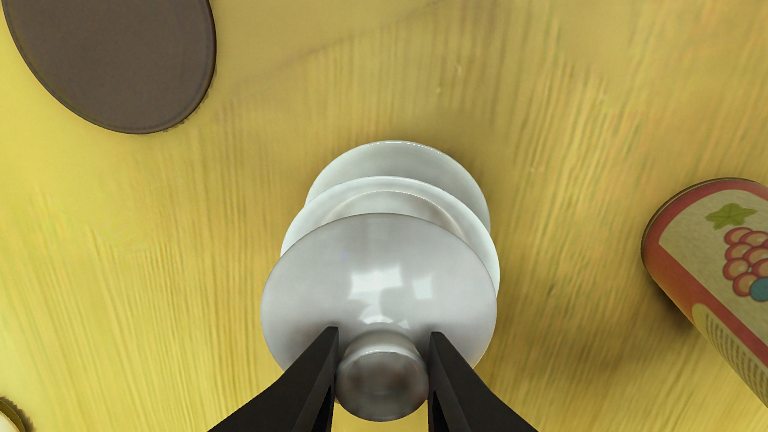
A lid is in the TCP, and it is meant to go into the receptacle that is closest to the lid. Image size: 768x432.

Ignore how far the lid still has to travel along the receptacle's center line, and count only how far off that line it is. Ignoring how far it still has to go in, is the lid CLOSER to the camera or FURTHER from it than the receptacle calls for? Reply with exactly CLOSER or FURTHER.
CLOSER
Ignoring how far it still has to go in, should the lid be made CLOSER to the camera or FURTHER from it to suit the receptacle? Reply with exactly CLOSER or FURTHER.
FURTHER
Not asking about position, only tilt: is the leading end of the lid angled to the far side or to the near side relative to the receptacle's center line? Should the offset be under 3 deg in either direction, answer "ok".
ok
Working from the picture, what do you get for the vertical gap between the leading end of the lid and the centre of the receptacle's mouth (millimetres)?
33.3 mm
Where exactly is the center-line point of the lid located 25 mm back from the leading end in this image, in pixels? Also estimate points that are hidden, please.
(381, 377)
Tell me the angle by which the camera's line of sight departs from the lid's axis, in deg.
37.2 deg
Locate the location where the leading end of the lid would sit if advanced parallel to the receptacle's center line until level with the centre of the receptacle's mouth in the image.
(387, 264)
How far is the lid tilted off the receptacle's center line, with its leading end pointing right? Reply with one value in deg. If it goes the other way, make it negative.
-6.9
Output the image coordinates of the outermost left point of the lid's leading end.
(261, 308)
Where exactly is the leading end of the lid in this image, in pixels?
(379, 318)
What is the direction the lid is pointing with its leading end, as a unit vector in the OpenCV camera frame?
[-0.04, -0.40, 0.92]
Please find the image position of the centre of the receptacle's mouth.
(386, 280)
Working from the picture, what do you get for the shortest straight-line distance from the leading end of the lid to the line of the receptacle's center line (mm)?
7.3 mm
